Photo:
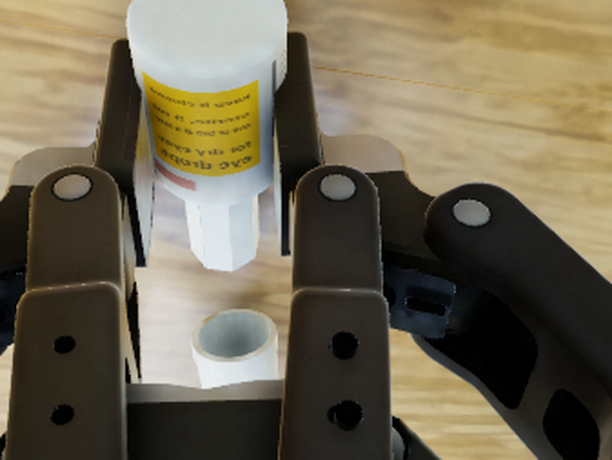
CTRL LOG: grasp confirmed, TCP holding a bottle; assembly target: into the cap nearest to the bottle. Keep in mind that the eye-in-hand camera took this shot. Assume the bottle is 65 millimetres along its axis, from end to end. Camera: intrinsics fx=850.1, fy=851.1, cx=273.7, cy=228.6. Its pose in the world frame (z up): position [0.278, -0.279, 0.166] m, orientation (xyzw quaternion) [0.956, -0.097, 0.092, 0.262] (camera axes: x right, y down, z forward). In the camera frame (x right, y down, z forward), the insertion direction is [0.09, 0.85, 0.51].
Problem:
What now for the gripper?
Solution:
Swing the bottle's back end 24.1 degrees to the far side, pivoting on its leading end. Move the bottle 0.9 mm left and 5.9 mm to the near side. Then push it straight in.

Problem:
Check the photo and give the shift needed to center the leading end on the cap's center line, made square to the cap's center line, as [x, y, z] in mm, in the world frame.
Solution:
[-1.6, 0.1, 5.8]

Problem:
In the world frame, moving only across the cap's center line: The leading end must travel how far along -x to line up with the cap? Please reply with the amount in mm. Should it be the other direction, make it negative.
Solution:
1.6

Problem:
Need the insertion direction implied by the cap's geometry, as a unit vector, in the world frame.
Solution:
[-0.05, -1.00, 0.00]

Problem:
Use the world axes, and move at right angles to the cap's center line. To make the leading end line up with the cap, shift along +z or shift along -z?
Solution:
+z

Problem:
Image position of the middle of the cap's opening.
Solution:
(233, 334)

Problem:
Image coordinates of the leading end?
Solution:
(225, 243)

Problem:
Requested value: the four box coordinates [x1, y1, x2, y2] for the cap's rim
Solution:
[197, 312, 269, 357]

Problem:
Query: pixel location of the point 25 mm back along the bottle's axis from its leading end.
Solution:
(219, 171)

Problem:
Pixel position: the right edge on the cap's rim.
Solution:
(269, 328)

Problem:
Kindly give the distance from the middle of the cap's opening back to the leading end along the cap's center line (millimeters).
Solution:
20.5

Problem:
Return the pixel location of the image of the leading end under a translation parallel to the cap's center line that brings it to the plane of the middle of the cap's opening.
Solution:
(235, 318)

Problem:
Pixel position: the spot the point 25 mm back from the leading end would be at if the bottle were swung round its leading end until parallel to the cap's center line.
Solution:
(211, 139)

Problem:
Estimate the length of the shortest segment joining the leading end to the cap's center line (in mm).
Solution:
6.0
